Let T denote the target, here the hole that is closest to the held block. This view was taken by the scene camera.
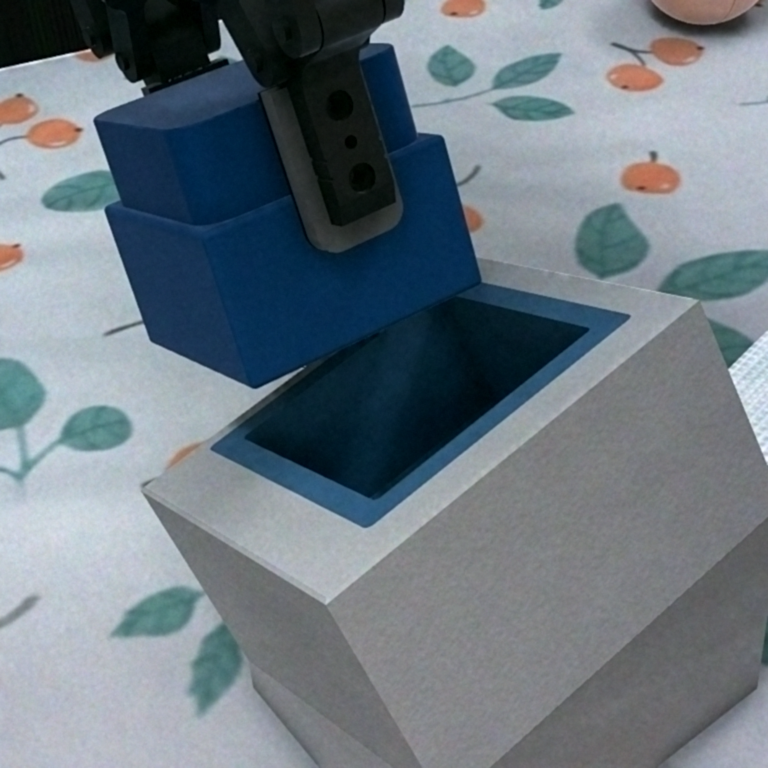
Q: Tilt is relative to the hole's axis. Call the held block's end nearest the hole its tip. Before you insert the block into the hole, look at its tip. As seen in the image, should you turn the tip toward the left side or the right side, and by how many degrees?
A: The right side, 11 degrees

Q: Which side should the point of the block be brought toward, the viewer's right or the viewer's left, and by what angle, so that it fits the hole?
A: The viewer's right, 11°

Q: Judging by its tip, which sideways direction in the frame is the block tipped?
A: Left

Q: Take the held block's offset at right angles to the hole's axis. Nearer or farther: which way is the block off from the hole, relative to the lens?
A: Farther

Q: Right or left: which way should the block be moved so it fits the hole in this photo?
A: right

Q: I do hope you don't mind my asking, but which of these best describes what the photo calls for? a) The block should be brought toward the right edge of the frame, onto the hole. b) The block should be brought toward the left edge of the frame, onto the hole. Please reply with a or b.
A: a

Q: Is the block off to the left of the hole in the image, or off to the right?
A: It's off to the left.

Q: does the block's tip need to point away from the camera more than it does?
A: yes

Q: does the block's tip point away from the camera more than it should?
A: no
